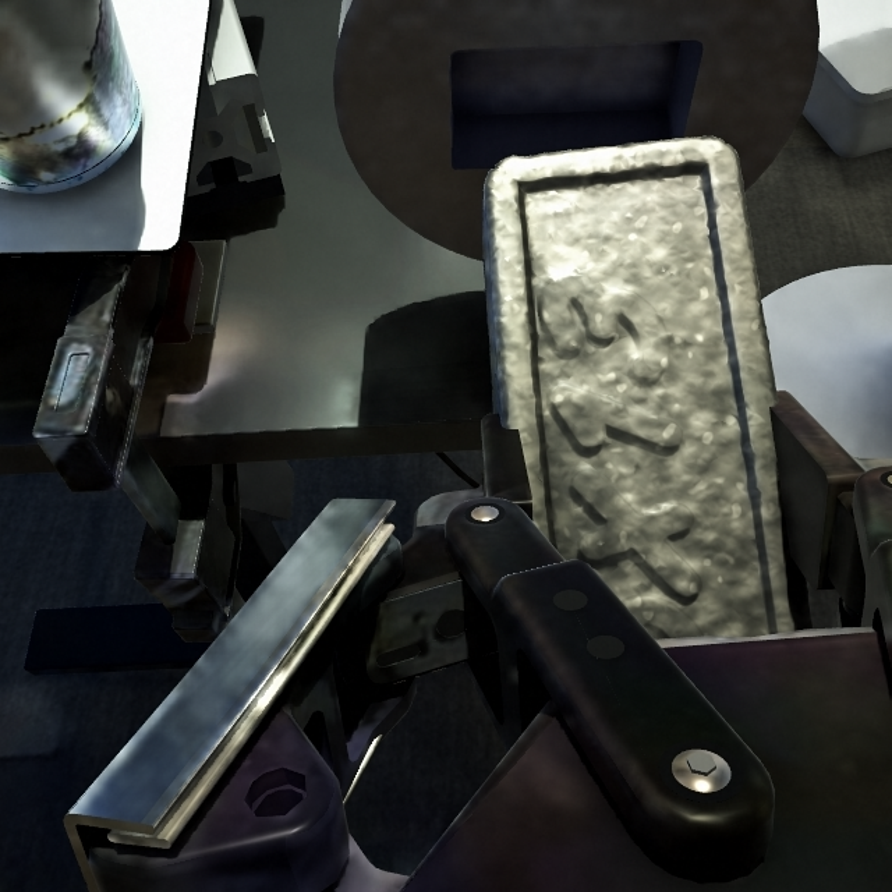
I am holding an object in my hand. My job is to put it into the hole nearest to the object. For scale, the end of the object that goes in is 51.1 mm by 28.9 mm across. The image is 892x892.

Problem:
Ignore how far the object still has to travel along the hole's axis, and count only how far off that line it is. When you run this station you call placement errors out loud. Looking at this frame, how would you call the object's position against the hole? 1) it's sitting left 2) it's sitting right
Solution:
2

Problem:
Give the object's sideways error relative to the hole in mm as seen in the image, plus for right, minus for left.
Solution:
+4.9 mm

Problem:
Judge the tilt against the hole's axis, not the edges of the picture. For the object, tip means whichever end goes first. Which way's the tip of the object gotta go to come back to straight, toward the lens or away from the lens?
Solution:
Away

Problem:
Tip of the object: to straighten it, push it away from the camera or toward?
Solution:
Away
